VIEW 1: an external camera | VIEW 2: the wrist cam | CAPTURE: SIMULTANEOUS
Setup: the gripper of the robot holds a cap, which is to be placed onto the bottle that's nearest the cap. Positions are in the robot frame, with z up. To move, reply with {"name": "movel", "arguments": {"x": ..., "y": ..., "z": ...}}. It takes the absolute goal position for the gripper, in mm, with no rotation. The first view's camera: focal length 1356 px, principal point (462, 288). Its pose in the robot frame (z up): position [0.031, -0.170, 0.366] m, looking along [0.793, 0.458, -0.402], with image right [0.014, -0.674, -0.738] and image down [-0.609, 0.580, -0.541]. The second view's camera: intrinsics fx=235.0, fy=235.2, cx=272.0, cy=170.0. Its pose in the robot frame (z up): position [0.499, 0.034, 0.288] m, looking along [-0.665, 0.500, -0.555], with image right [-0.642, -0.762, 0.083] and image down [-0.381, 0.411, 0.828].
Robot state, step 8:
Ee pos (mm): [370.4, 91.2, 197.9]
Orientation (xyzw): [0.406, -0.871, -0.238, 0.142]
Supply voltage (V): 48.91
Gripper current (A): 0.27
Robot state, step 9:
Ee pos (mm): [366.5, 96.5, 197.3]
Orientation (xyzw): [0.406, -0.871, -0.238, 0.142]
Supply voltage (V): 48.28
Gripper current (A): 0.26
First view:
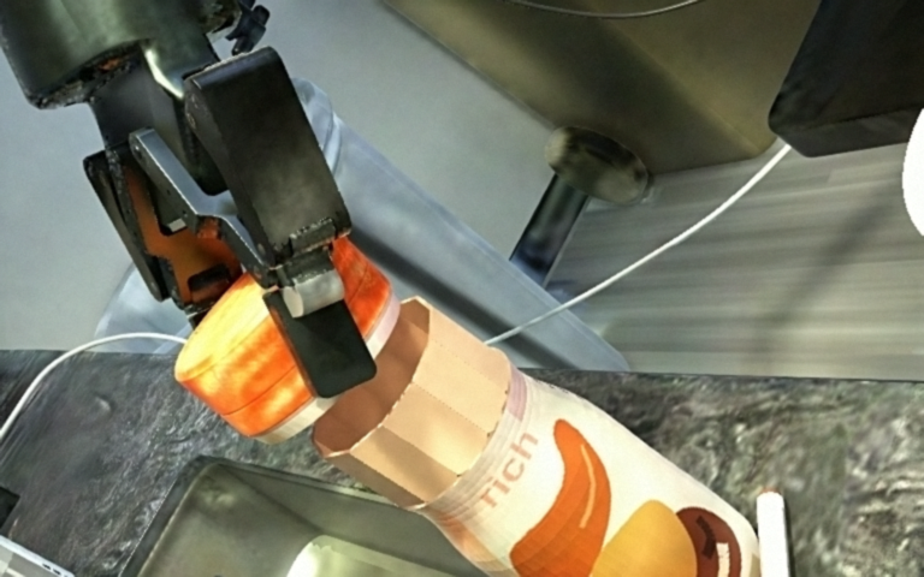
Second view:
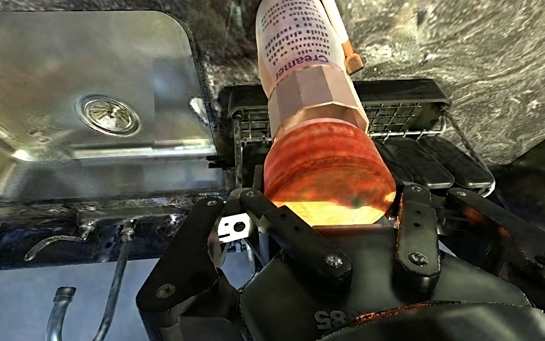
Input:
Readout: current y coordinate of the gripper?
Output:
96.5 mm
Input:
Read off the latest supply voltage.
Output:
48.28 V
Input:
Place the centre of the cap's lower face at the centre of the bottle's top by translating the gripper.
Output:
{"name": "movel", "arguments": {"x": 368.6, "y": 90.5, "z": 184.4}}
